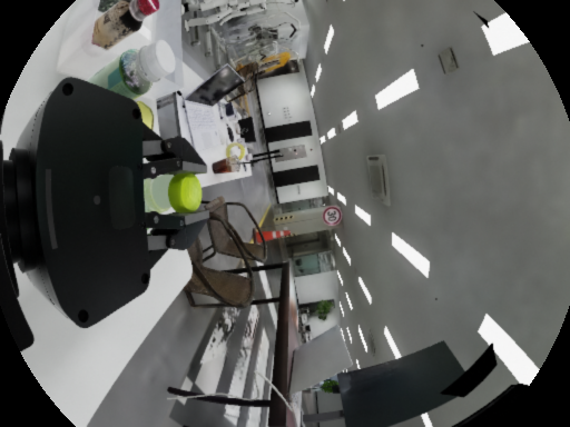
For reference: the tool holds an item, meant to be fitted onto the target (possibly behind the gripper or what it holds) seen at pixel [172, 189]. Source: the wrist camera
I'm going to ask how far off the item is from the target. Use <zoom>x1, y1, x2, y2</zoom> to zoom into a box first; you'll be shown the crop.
<zoom>110, 150, 230, 270</zoom>
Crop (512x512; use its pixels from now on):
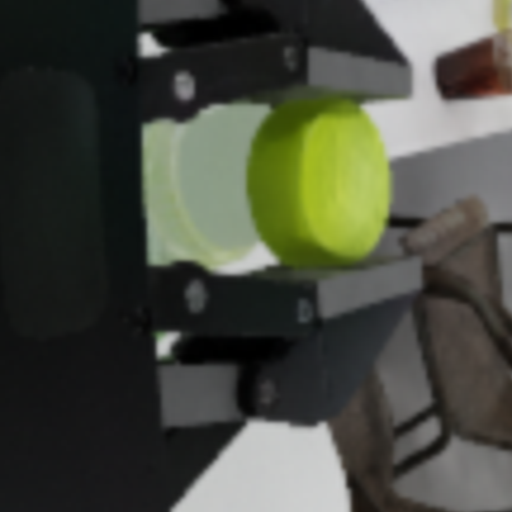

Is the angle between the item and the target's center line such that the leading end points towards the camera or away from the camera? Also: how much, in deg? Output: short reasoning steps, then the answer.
If it were straight, the item would be seen about 59° from end-on
It's seen about 52° from end-on
Its back end leans 59 - 52 = 7° towards the camera, so its leading end points away from the camera
Answer: Away, 7°

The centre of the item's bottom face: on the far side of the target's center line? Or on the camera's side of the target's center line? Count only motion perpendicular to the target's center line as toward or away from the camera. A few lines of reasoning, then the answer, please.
Leading end at (300, 184), target at (263, 168)
Gap along the axis ≈ 4.3 mm
Pushed straight on, it lands at (281, 189)
Its miss has a component of 13.2 px away from the camera
Scale that way ≈ 2.88 px/mm
Offset = 13.2 / 2.88 = 4.6 mm
Answer: Far side
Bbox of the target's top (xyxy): [220, 97, 301, 240]
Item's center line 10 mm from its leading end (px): (343, 180)
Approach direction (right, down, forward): [-0.98, 0.17, 0.07]
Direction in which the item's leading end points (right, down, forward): [-0.99, 0.02, 0.16]
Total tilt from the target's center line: 10°
